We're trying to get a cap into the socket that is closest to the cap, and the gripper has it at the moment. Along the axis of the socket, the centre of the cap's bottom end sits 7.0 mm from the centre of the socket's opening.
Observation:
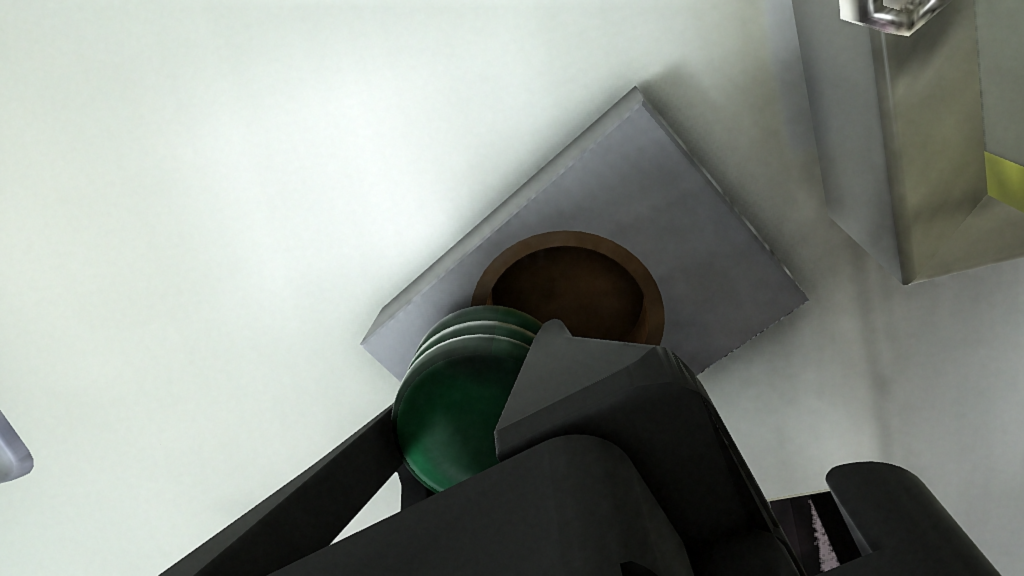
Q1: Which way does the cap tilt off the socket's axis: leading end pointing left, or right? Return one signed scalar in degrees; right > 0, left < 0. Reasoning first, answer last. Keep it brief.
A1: Leading end at (491, 377)
20 mm back along its center line: (483, 425)
If it were straight, that would be at (478, 432)
The difference has a component of 3.8 px right
At about 5.23 px/mm, that's 3.8 / 5.23 = 0.7 mm
Its rear end leans asin(0.7 / 20) = 2° that way, so its leading end points left
Final answer: -2

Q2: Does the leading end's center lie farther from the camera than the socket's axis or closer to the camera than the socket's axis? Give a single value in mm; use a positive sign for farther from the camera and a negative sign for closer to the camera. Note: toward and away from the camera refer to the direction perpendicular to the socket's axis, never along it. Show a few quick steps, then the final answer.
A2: Leading end at (491, 377), socket at (565, 322)
Gap along the axis ≈ 7.0 mm
Pushed straight in, it lands at (494, 361)
Its miss has a component of 48.2 px farther from the camera
Scale that way ≈ 3.93 px/mm
Offset = 48.2 / 3.93 = 12.3 mm
Final answer: 12.3

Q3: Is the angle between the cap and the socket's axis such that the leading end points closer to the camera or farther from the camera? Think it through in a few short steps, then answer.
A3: If it were straight, the cap would be seen about 32° from end-on
It's seen about 27° from end-on
Its rear end leans 32 - 27 = 5° closer to the camera, so its leading end points farther from the camera
Final answer: farther
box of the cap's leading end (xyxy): [412, 304, 569, 444]
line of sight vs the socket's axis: 27 degrees
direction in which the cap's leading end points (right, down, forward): [0.05, -0.34, 0.94]
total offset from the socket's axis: 19.0 mm
